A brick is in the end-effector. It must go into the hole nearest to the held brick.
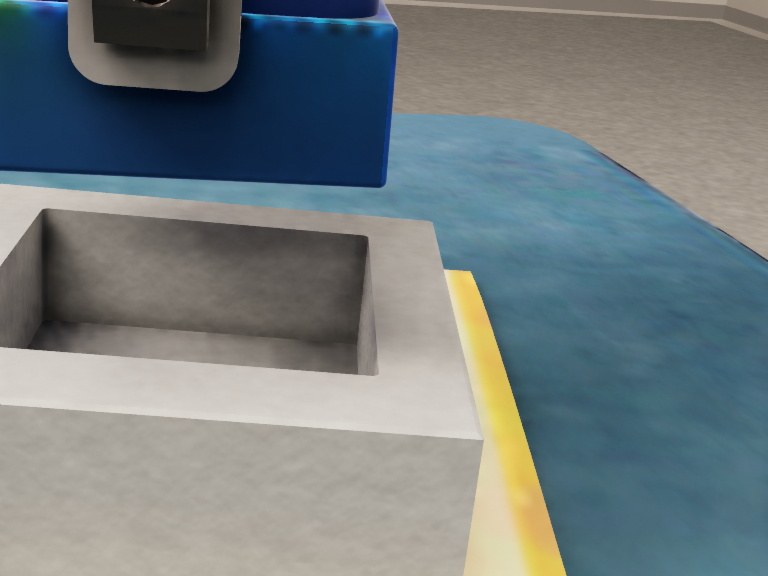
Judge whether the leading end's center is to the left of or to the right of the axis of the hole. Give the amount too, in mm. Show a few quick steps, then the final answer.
Leading end at (180, 122), hole at (188, 281)
Gap along the axis ≈ 29.2 mm
Pushed straight in, it lands at (173, 285)
Its miss has a component of 15.3 px left
Scale that way ≈ 5.75 px/mm
Offset = 15.3 / 5.75 = 2.7 mm
Answer: 2.7 mm left

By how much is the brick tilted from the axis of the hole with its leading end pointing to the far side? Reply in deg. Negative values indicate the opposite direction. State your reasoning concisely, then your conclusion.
If it were straight, the brick would be seen about 76° from end-on
It's seen about 75° from end-on
Its top leans 76 - 75 = 1° to the near side, so its leading end points to the far side
Answer: 1

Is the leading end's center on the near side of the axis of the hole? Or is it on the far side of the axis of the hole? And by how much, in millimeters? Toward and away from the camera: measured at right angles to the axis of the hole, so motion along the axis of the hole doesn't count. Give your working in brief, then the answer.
Leading end at (180, 122), hole at (188, 281)
Gap along the axis ≈ 29.2 mm
Pushed straight in, it lands at (173, 285)
Its miss has a component of 5.4 px to the near side
Scale that way ≈ 2.12 px/mm
Offset = 5.4 / 2.12 = 2.5 mm
Answer: 2.5 mm to the near side

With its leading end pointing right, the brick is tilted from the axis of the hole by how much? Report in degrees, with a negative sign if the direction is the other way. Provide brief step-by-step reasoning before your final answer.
Leading end at (180, 122)
10 mm back along its center line: (180, 63)
If it were straight, that would be at (182, 63)
The difference has a component of 1.8 px left
At about 6.23 px/mm, that's 1.8 / 6.23 = 0.3 mm
Its top leans asin(0.3 / 10) = 2° that way, so its leading end points right
Answer: 2

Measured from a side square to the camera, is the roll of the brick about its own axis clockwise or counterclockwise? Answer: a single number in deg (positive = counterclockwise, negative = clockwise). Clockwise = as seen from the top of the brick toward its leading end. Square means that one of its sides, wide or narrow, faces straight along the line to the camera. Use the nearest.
-4

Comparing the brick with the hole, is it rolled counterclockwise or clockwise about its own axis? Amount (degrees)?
3 deg counterclockwise

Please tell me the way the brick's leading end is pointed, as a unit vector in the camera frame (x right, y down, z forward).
[-0.08, 0.92, 0.38]
